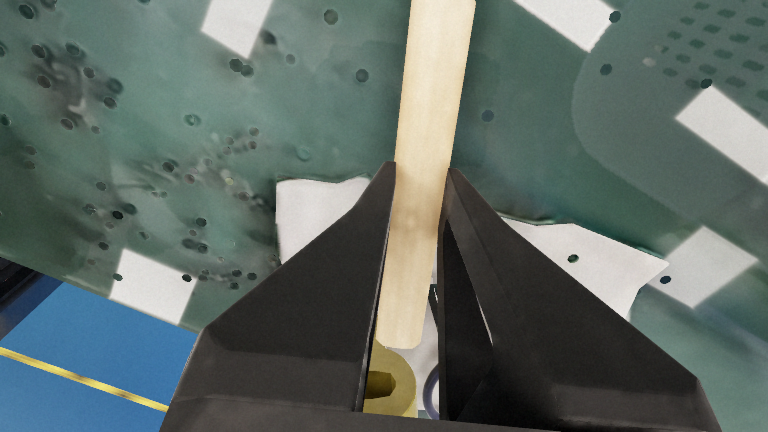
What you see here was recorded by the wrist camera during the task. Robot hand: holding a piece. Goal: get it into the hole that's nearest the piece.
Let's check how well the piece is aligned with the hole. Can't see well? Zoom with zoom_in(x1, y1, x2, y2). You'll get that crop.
zoom_in(320, 192, 560, 432)
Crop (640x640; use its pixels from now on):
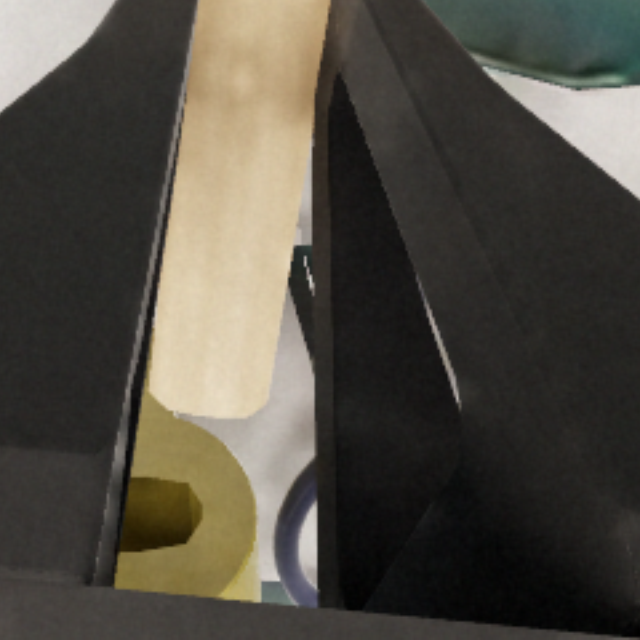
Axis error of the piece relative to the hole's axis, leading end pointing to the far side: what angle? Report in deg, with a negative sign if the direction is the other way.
-9
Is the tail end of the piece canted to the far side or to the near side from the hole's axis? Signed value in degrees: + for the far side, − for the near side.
9
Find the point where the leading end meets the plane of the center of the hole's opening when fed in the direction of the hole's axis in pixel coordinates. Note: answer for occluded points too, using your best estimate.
[216, 523]
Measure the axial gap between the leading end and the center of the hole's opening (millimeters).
24 mm
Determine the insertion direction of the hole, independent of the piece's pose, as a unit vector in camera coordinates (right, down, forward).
[0.07, 0.85, 0.53]
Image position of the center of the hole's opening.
[128, 513]
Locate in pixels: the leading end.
[206, 402]
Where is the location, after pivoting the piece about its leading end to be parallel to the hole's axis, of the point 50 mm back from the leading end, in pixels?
[180, 63]
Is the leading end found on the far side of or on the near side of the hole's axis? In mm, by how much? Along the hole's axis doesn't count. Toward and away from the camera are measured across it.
near side, 3 mm
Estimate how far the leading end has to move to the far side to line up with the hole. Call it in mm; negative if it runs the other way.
3
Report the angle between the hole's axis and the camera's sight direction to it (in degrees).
36 degrees
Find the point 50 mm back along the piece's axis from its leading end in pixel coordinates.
[257, 29]
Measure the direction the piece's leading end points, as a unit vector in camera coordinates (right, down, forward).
[-0.10, 0.92, 0.38]
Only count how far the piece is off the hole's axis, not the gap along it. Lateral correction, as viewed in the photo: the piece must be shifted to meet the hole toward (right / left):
Left
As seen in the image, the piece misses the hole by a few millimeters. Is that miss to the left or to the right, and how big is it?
To the right, 12 mm
